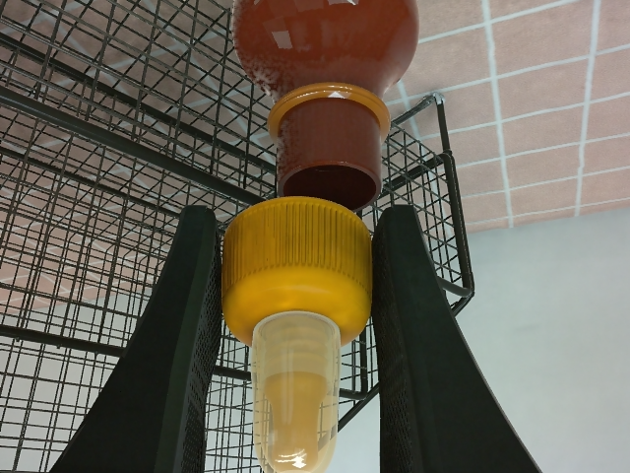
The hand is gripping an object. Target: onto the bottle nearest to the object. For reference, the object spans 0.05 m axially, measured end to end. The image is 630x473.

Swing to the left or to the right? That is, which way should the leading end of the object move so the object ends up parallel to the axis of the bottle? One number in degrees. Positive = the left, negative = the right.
-1

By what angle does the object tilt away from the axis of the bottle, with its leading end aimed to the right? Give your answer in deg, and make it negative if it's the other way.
-1

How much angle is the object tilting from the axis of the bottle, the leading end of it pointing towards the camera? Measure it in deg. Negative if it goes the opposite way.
-12

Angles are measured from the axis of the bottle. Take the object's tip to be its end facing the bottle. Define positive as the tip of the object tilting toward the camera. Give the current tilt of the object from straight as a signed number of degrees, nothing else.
-12

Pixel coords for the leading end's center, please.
(297, 245)

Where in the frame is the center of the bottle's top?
(329, 191)

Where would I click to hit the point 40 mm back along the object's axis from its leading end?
(297, 425)

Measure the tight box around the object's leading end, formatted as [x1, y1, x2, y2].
[223, 194, 371, 287]

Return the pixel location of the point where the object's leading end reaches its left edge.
(223, 247)

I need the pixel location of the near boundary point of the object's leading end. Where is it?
(295, 194)

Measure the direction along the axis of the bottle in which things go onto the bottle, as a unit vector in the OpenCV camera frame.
[-0.01, -0.89, 0.45]

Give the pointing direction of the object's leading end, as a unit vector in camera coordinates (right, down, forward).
[-0.02, -0.77, 0.63]

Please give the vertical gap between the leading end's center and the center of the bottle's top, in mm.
13.8 mm

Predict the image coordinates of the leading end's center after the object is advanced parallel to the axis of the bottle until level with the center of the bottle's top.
(298, 192)

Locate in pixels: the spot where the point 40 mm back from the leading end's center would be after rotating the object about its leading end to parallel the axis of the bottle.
(295, 437)
